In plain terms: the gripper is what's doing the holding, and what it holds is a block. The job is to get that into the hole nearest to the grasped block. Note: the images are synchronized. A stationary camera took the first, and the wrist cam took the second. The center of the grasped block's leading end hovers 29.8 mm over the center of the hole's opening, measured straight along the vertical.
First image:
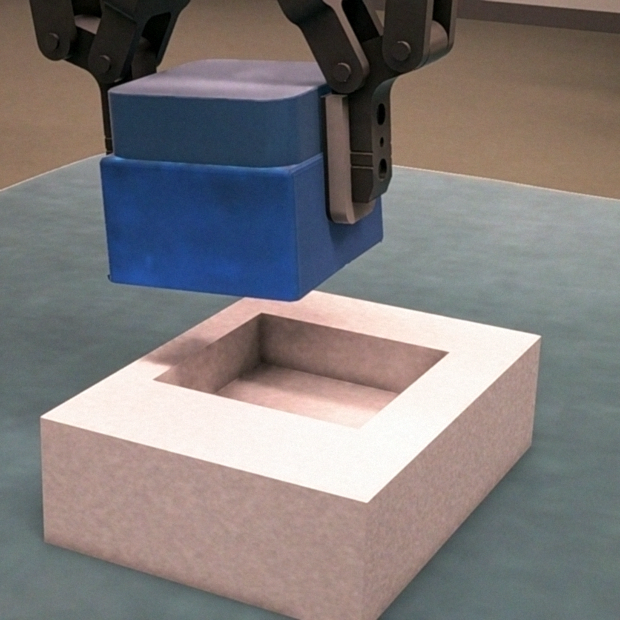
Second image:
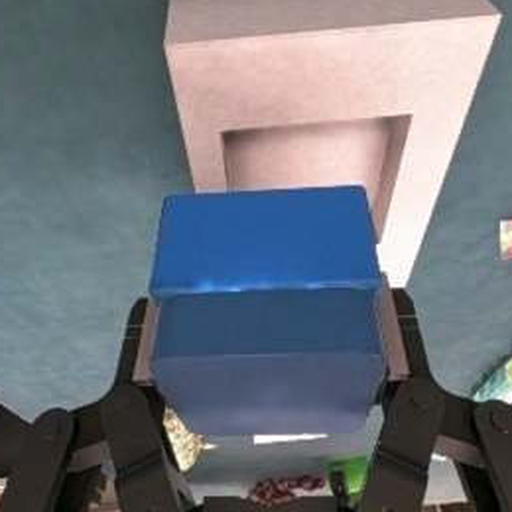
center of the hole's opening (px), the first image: (305, 365)
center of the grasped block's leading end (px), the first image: (249, 261)
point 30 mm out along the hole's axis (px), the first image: (308, 273)
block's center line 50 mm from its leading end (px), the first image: (239, 100)
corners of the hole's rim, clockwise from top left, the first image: (151, 380), (261, 312), (450, 351), (358, 429)
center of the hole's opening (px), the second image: (311, 196)
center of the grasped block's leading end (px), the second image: (268, 254)
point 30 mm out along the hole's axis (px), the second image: (323, 250)
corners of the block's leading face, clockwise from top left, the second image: (164, 195), (364, 184), (347, 298), (200, 304)
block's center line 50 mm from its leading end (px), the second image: (270, 381)
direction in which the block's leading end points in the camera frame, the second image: [0.01, -0.80, 0.61]
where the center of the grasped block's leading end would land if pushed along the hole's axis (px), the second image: (262, 199)
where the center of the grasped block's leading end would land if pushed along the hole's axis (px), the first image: (248, 352)

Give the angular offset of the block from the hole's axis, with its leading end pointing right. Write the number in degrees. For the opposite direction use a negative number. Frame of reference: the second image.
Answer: 5

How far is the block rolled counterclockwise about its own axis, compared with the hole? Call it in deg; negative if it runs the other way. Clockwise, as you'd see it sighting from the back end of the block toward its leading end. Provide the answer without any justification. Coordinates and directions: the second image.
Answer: 1

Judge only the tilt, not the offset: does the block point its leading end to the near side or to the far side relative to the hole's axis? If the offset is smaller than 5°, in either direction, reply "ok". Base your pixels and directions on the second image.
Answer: ok

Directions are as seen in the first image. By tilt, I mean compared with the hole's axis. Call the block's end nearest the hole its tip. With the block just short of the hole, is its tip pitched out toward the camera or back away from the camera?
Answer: Out toward the camera

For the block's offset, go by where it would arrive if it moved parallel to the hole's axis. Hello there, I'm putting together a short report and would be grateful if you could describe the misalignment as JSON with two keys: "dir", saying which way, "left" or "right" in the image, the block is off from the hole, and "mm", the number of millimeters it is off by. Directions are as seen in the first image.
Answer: {"dir": "left", "mm": 18}

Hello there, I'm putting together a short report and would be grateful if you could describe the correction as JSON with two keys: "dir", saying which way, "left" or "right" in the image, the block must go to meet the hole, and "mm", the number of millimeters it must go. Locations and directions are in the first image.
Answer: {"dir": "right", "mm": 18}

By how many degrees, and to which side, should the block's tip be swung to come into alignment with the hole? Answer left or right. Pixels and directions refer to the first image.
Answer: 4 degrees, left
